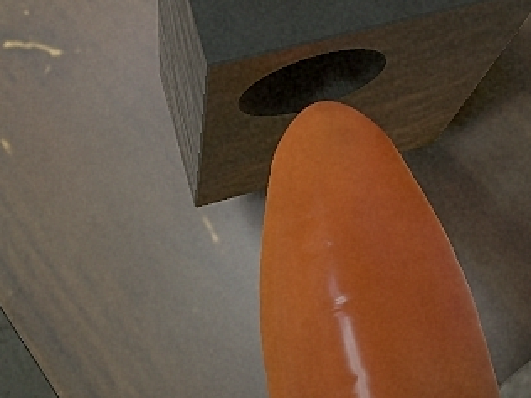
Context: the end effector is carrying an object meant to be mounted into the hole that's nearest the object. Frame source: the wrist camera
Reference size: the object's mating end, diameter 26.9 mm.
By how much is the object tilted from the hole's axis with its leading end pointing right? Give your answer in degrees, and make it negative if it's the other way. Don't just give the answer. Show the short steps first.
Leading end at [320, 103]
30 mm back along its center line: [354, 260]
If it were straight, that would be at [369, 256]
The difference has a component of 16.0 px left
At about 5.59 px/mm, that's 16.0 / 5.59 = 2.9 mm
Its tail end leans asin(2.9 / 30) = 6° that way, so its leading end points right
So: 6
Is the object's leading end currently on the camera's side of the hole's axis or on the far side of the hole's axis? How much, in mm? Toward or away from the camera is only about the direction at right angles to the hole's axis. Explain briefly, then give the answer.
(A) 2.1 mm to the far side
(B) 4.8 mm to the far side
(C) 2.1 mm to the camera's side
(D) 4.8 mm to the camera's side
Leading end at [320, 103], hole at [312, 84]
Gap along the axis ≈ 5.7 mm
Pushed straight in, it lands at [311, 76]
Its miss has a component of 7.8 px towards the camera
Scale that way ≈ 1.61 px/mm
Offset = 7.8 / 1.61 = 4.8 mm
So: D
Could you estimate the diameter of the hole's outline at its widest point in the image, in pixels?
155 px
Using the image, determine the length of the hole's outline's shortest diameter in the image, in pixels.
49 px
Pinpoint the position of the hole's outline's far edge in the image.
[319, 106]
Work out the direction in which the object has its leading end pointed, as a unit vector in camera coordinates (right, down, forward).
[-0.20, -0.90, 0.39]
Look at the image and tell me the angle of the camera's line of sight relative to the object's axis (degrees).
73 degrees
